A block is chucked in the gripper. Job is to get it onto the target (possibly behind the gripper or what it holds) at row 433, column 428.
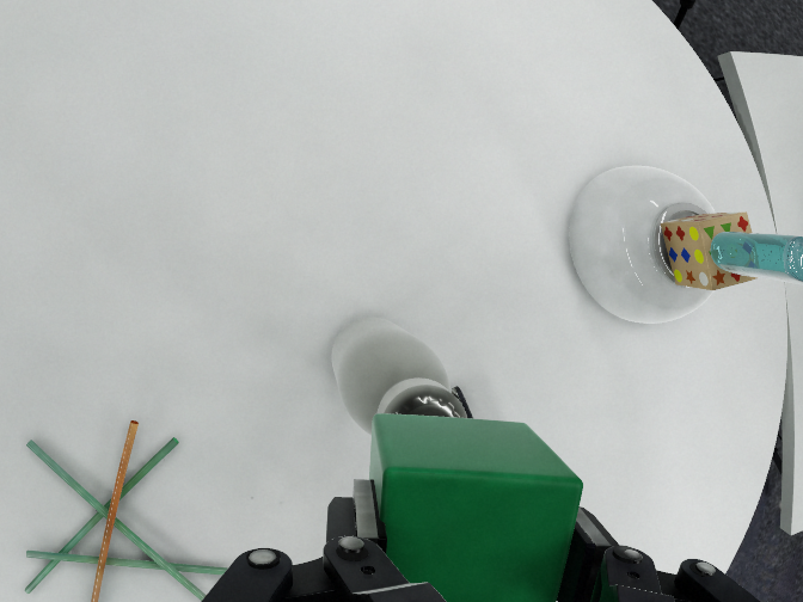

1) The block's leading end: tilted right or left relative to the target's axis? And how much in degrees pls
right, 3°

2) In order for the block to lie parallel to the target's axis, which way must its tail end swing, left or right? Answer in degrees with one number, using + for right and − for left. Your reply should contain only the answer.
+3

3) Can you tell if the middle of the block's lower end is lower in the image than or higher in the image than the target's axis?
higher

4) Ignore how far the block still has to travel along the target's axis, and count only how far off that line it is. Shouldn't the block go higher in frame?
No

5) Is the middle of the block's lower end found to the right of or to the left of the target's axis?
left

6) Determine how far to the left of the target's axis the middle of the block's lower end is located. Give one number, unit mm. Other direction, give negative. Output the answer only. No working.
+12.9

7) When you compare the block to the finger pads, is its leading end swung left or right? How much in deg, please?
0°

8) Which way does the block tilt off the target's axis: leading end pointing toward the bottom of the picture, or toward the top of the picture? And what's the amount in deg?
up, 2°

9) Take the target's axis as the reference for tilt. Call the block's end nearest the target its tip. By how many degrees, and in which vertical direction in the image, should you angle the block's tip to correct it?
2° down
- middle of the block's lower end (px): (444, 490)
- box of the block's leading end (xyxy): [364, 411, 527, 559]
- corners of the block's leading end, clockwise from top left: (372, 411), (527, 421), (504, 559), (364, 555)
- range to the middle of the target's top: 27.5 cm
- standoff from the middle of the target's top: 87.1 mm
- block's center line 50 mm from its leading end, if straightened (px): (487, 564)
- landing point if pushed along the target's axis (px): (402, 421)
